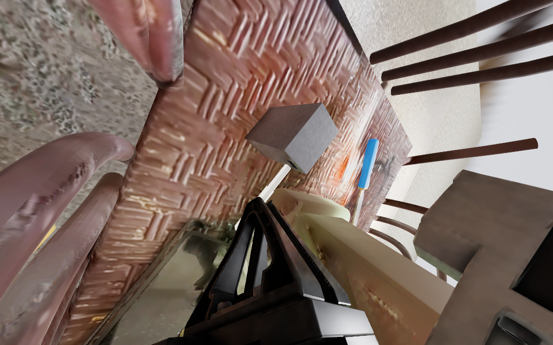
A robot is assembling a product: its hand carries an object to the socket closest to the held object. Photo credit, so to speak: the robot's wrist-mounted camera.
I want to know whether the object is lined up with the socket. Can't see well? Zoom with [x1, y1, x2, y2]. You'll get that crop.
[230, 120, 330, 220]
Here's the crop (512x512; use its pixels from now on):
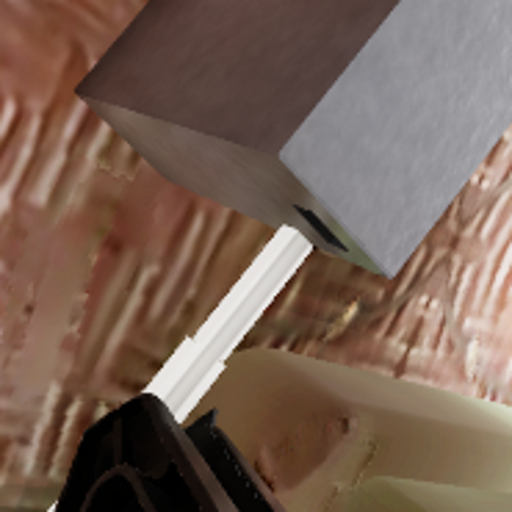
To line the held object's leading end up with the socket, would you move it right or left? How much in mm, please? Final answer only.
2 mm right
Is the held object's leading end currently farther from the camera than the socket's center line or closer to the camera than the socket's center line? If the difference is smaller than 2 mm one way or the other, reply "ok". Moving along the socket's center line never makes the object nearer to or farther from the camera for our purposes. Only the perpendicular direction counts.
farther
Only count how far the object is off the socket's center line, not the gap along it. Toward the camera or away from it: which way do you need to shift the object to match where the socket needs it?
Toward
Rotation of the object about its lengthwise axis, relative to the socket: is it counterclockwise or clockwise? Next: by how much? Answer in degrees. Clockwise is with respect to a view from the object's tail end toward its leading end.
Unclear from this view: somewhere between 7° clockwise and 21° counterclockwise. I'd look again from closer, or from another side.
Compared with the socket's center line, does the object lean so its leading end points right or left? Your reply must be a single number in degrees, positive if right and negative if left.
0
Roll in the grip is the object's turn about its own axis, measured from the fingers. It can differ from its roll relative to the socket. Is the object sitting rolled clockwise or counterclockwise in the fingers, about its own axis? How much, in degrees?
Can't tell exactly from this view: somewhere between 15° clockwise and 13° counterclockwise. A closer look or another angle would help.
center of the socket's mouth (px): (320, 228)
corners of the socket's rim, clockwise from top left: (289, 202), (312, 211), (351, 253), (328, 243)
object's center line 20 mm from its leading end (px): (222, 331)
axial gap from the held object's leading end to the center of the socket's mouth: 2 mm
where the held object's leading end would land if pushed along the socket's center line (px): (306, 226)
